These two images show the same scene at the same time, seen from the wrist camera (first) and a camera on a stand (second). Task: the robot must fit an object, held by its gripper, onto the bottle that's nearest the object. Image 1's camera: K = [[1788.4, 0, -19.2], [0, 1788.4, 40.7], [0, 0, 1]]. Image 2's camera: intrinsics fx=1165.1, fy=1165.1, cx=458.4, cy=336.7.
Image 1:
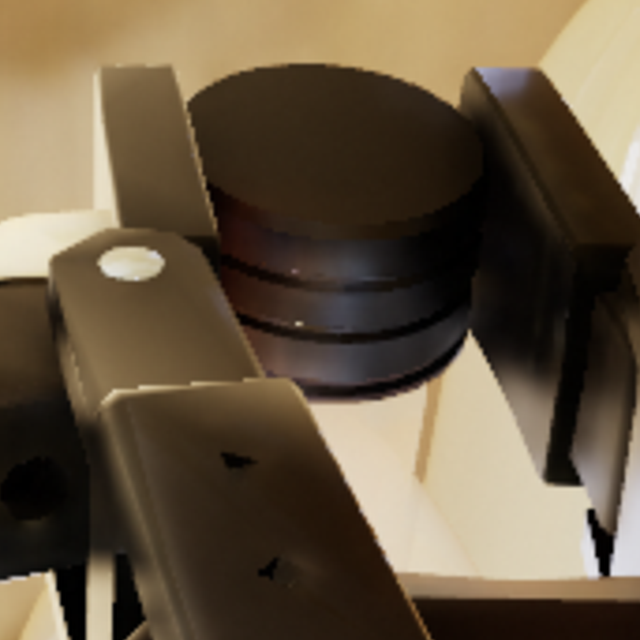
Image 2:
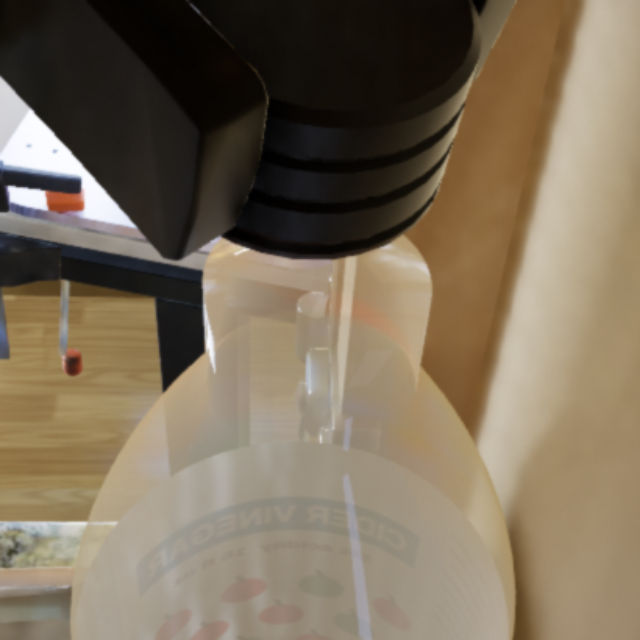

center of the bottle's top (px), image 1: (303, 373)
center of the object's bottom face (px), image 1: (310, 304)
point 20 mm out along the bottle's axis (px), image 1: (319, 231)
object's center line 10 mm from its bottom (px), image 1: (319, 218)
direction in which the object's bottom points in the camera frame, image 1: [0.00, 0.88, 0.48]
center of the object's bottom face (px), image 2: (299, 146)
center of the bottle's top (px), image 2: (318, 280)
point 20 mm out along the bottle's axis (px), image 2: (328, 136)
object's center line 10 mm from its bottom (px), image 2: (310, 73)
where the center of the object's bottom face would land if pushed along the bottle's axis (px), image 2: (295, 252)
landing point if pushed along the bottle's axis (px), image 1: (299, 410)
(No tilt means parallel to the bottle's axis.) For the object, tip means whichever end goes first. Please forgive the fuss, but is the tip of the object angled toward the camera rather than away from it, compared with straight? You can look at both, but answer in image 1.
Yes
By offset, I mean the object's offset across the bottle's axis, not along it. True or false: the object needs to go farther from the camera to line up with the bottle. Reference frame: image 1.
True
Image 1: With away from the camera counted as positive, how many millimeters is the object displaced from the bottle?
-5.0 mm
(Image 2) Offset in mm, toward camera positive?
-4.2 mm
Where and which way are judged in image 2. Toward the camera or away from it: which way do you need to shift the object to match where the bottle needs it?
Toward
